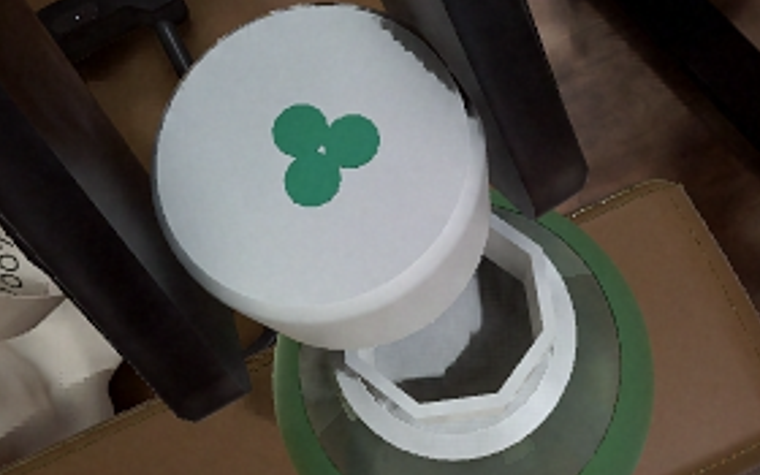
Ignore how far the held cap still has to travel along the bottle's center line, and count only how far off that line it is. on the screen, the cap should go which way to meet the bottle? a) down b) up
a

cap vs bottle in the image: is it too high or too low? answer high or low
high

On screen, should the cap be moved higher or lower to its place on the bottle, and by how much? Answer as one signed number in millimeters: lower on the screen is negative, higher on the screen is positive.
-9.6 mm

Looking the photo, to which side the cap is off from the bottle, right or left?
Left

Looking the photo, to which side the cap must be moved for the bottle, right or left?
Right
